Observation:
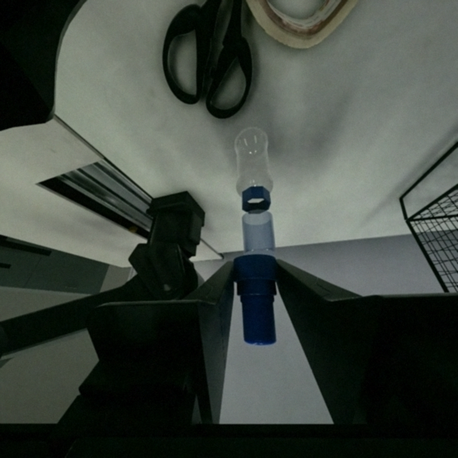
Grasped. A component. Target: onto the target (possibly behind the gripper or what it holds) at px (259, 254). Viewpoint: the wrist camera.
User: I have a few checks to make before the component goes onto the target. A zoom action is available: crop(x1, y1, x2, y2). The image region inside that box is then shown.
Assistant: crop(200, 200, 370, 370)
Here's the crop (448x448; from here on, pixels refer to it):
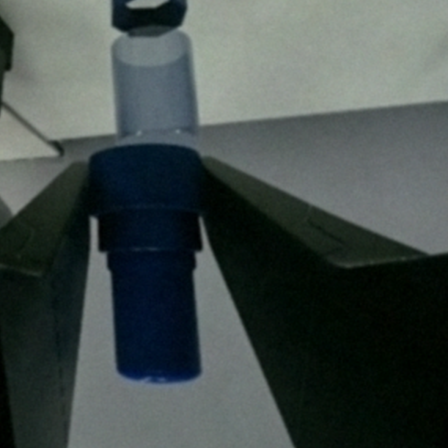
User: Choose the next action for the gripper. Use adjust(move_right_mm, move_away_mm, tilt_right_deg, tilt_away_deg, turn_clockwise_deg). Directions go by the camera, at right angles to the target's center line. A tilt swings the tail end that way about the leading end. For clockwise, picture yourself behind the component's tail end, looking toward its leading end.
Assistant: adjust(4.0, -1.6, -1, -2, 0)
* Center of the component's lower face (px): [143, 158]
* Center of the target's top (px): [158, 145]
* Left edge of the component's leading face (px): [88, 161]
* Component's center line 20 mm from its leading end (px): [149, 243]
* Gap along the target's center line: 2.8 mm
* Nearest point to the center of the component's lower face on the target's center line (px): [159, 156]
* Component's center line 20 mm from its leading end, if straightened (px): [148, 243]
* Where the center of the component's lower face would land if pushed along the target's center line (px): [142, 147]
